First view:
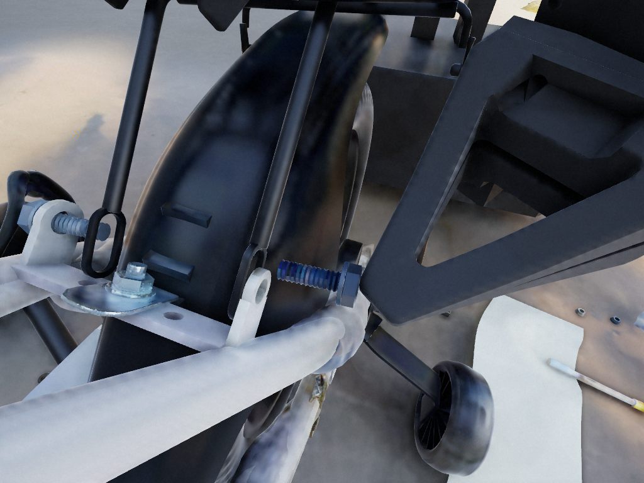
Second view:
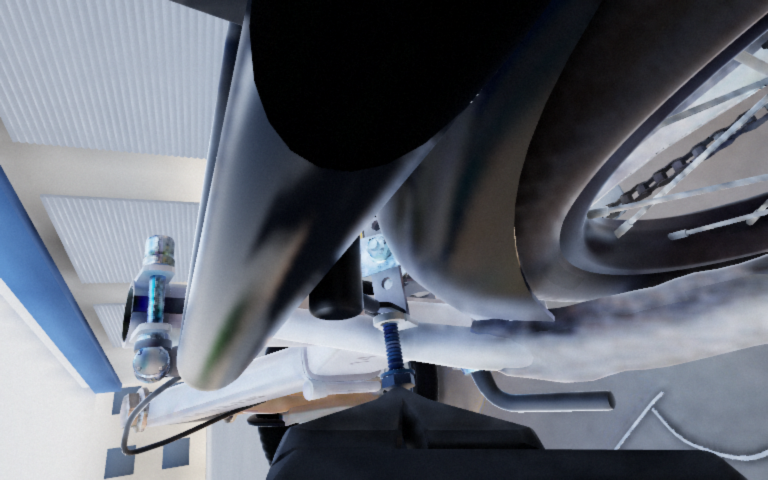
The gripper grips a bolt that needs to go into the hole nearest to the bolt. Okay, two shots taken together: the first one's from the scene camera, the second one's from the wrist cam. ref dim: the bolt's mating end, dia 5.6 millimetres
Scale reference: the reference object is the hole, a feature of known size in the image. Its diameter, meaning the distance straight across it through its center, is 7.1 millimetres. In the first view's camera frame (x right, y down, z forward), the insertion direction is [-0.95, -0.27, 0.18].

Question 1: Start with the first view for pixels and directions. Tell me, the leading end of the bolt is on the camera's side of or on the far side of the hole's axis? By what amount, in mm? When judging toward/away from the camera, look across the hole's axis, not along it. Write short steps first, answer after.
The first view: leading end at (280, 269), hole at (261, 291)
The second view: leading end at (389, 325), hole at (389, 323)
Let g be the gap along the axis, d the offset away from the first view's camera, and s the offset downward in the first view
s ≈ -7.3 mm
In the first view it looks 2.9 mm out along the axis: 0.95 g + 0.31 d + 0.01 s = 2.9
In the second view it looks 0.0 mm across the axis (right is positive): 0.98 d + 0.19 s = 0.0
Solving: g = 2.7 mm, d = 1.4 mm
So: far side, 1.4 mm
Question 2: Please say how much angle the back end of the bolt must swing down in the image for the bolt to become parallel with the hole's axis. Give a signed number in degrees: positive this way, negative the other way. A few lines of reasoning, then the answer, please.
Leading end at (280, 269)
20 mm back along its center line: (351, 285)
If it were straight, that would be at (350, 290)
The difference has a component of 5.5 px up in the image
At about 3.76 px/mm, that's 5.5 / 3.76 = 1.5 mm
Its back end leans asin(1.5 / 20) = 4° that way, so its leading end points down in the image
So: 4
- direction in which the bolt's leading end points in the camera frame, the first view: [-0.97, -0.20, 0.16]
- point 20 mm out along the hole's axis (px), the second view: (398, 377)
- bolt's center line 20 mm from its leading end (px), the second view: (398, 382)
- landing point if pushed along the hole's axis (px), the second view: (388, 318)
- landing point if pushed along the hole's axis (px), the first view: (271, 266)
